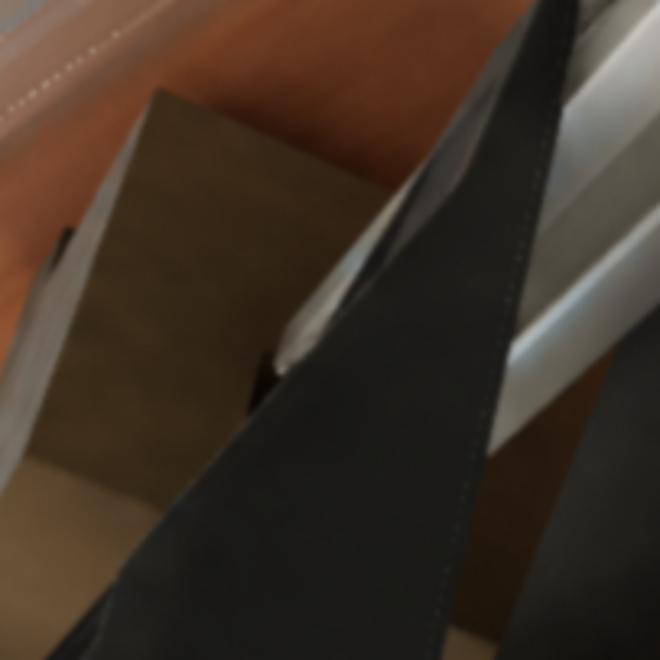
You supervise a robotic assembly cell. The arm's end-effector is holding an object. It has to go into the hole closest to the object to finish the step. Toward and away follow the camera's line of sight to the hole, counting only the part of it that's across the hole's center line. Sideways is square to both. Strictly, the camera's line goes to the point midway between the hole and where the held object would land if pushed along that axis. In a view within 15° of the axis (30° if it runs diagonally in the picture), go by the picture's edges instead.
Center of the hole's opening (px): [328, 448]
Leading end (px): [343, 426]
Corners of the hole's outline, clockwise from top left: [263, 346], [418, 412], [396, 556], [229, 488]
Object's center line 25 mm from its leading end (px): [436, 329]
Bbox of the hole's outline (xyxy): [229, 346, 418, 556]
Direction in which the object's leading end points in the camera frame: [-0.43, 0.58, 0.69]
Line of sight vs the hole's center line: 41.1 degrees
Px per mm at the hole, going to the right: 8.1
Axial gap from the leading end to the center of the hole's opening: 8.3 mm
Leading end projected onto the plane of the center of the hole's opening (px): [315, 462]
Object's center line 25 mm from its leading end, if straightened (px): [438, 307]
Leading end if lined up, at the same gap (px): [356, 412]

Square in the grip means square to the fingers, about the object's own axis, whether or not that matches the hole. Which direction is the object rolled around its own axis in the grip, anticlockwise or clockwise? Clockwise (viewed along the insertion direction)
Clockwise

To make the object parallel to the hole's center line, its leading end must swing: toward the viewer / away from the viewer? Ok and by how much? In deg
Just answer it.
6.4 degrees toward

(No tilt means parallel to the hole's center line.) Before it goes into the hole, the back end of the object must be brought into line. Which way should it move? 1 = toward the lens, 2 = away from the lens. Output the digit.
2

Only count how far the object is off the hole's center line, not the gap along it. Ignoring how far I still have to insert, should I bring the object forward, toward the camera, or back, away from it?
I should bring it back.

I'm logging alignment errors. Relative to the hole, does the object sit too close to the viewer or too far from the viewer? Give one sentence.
It sits too close to the viewer.

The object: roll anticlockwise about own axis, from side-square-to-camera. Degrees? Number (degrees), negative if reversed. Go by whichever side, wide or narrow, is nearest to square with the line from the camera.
23.6
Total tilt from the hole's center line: 7.2 degrees
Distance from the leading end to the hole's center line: 3.1 mm
